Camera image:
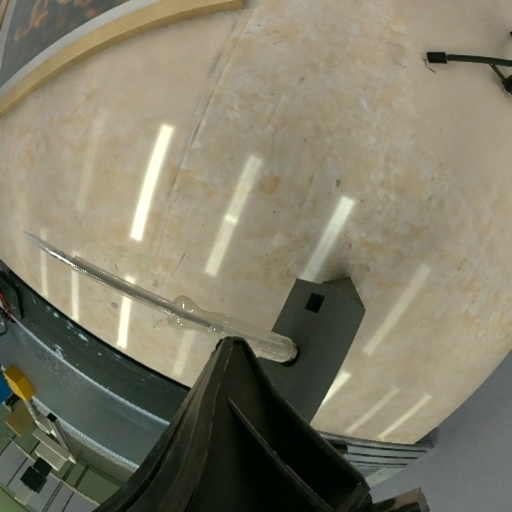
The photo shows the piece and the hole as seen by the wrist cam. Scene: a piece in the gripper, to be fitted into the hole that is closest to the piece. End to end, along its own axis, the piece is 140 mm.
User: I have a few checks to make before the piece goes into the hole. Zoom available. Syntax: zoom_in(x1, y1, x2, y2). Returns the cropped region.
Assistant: zoom_in(220, 300, 330, 410)
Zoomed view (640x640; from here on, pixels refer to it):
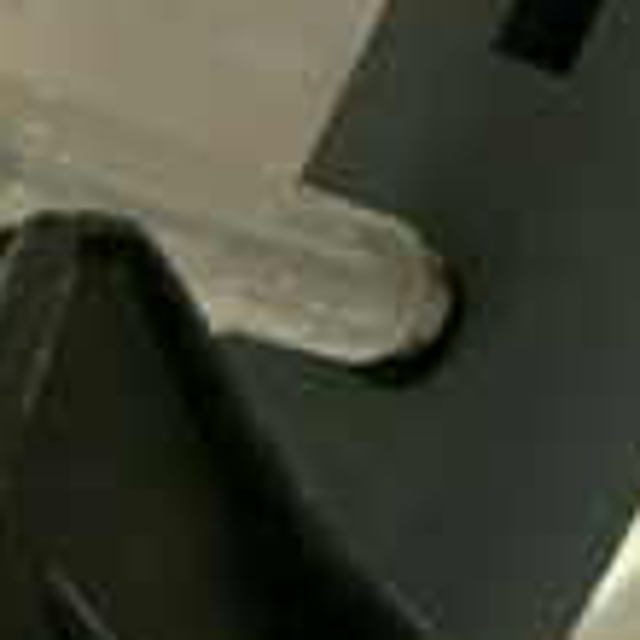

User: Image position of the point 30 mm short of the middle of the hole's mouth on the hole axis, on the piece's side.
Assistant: (200, 245)

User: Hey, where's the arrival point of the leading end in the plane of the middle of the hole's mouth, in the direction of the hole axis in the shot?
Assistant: (439, 312)

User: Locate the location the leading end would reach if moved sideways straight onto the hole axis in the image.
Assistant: (370, 306)

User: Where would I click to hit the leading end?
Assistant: (406, 300)

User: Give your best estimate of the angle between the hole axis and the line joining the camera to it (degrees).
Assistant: 40°

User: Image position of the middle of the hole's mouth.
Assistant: (404, 318)

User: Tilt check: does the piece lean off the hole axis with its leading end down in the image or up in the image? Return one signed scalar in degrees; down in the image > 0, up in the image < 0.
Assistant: -2

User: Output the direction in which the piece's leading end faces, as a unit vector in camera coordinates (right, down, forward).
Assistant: [0.69, 0.45, 0.56]

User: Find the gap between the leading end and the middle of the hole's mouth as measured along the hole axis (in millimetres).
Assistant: 5.6 mm

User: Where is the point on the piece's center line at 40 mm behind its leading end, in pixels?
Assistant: (106, 202)

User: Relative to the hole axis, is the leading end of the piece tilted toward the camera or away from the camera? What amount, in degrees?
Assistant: away, 1°

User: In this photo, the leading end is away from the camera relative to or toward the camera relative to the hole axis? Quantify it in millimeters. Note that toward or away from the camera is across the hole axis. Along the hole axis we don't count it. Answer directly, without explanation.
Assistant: toward, 4.1 mm

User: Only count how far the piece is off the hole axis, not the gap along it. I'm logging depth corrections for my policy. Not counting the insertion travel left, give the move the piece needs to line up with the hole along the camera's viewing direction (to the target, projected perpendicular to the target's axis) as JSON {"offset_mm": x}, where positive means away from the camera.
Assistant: {"offset_mm": 4.1}
